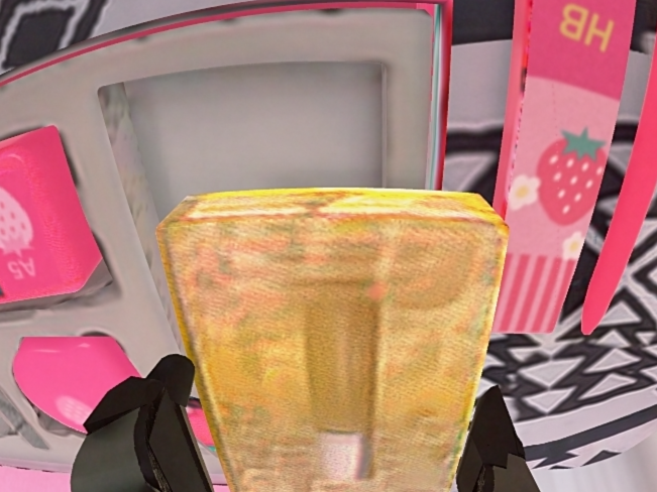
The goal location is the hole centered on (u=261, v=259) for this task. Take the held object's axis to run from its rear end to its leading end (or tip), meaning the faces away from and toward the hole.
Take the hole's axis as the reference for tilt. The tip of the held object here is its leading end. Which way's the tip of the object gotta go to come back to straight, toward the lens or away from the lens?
Toward

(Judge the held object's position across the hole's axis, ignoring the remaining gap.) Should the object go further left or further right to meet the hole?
left

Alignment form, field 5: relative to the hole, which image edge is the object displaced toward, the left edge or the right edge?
Right edge

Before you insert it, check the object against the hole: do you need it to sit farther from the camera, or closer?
Closer

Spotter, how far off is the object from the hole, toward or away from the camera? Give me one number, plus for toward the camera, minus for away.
-22.8 mm
